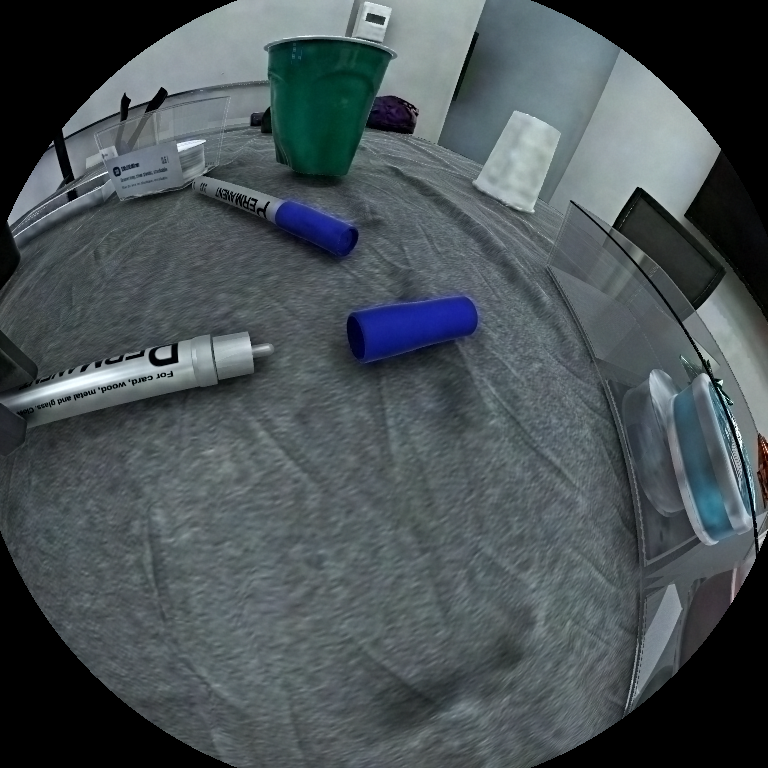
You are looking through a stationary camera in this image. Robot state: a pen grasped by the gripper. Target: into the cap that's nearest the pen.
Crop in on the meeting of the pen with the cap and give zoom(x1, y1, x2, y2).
zoom(120, 210, 470, 560)
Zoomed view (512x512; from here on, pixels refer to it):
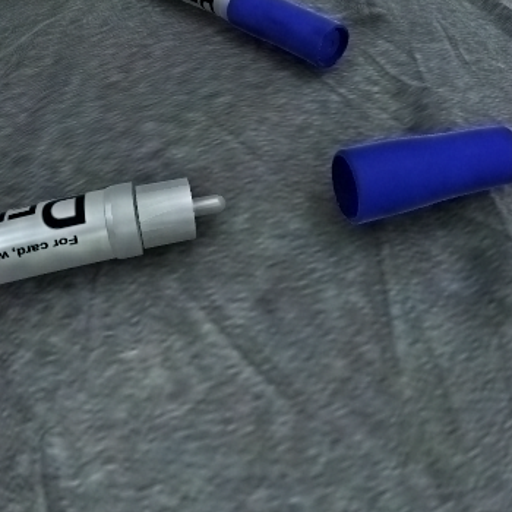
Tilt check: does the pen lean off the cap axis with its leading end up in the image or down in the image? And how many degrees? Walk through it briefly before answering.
Leading end at (225, 202)
30 mm back along its center line: (88, 227)
If it were straight, that would be at (95, 240)
The difference has a component of 12.9 px up in the image
At about 4.85 px/mm, that's 12.9 / 4.85 = 2.7 mm
Its tail end leans asin(2.7 / 30) = 5° that way, so its leading end points down in the image
Answer: 5 deg down
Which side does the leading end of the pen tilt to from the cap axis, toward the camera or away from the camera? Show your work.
Leading end at (225, 202)
30 mm back along its center line: (88, 227)
If it were straight, that would be at (95, 240)
The difference has a component of 4.5 px toward the camera
At about 1.23 px/mm, that's 4.5 / 1.23 = 3.7 mm
Its tail end leans asin(3.7 / 30) = 7° that way, so its leading end points away from the camera
Answer: away
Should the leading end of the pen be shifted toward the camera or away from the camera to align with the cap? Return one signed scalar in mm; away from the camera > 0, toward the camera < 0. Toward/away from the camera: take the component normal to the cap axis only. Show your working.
Leading end at (225, 202), cap at (344, 187)
Gap along the axis ≈ 24.9 mm
Pushed straight in, it lands at (332, 176)
Its miss has a component of 9.3 px away from the camera
Scale that way ≈ 1.45 px/mm
Offset = 9.3 / 1.45 = 6.4 mm
Answer: -6.4
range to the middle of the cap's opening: 8.9 cm
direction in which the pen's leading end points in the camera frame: [0.84, -0.19, 0.51]
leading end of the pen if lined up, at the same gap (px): (230, 216)
